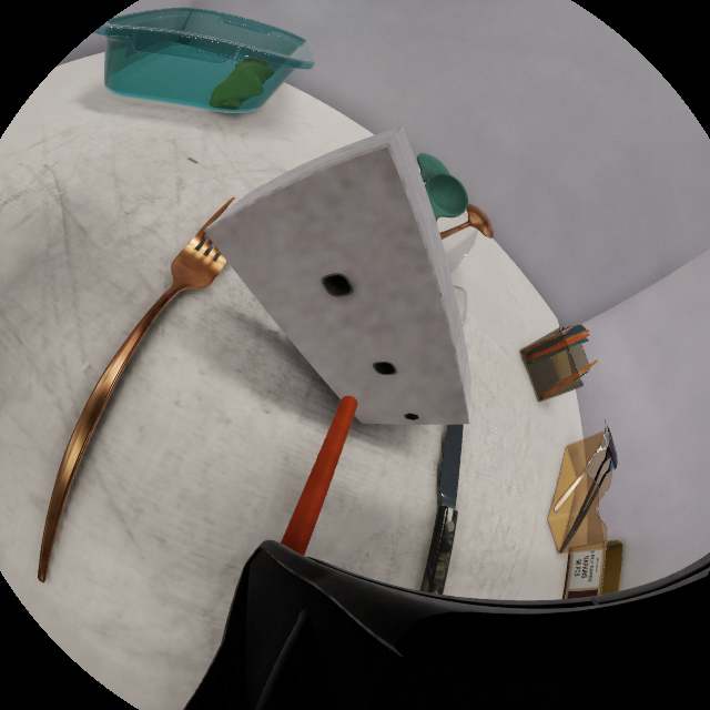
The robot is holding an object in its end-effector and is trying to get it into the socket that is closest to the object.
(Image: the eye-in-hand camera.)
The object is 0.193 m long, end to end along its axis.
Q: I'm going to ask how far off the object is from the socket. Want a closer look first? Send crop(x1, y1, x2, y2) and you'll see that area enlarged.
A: crop(210, 260, 490, 540)
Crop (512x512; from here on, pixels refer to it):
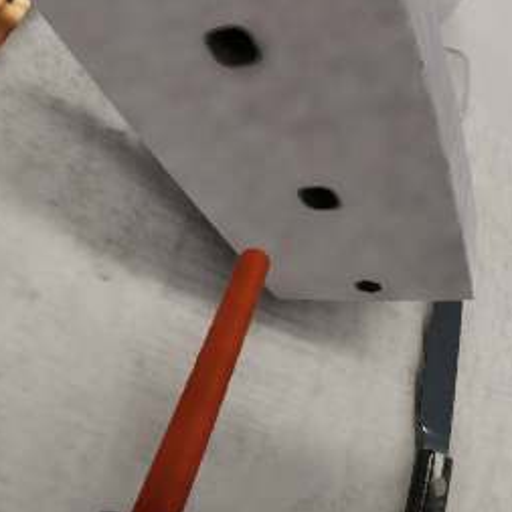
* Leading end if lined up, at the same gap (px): (299, 287)

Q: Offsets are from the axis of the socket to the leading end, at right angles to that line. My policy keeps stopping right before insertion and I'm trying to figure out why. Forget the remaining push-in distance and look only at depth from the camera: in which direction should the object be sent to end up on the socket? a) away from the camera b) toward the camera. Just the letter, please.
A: a

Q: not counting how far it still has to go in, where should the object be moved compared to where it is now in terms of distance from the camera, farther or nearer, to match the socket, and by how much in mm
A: farther, 10 mm
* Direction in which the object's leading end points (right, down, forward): [0.30, -0.73, 0.62]

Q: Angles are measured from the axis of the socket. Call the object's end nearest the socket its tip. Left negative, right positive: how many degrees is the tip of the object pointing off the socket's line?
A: 4°

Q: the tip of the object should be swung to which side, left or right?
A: left
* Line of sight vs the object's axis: 60°
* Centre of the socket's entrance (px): (319, 198)
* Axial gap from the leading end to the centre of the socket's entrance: 21 mm
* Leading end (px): (257, 253)
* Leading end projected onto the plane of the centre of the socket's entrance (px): (283, 161)
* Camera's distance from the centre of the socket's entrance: 11.0 cm
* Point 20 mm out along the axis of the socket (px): (300, 284)

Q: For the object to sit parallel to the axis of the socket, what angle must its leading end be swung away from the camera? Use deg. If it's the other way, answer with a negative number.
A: -4

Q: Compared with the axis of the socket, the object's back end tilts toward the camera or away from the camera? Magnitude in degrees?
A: 4° toward
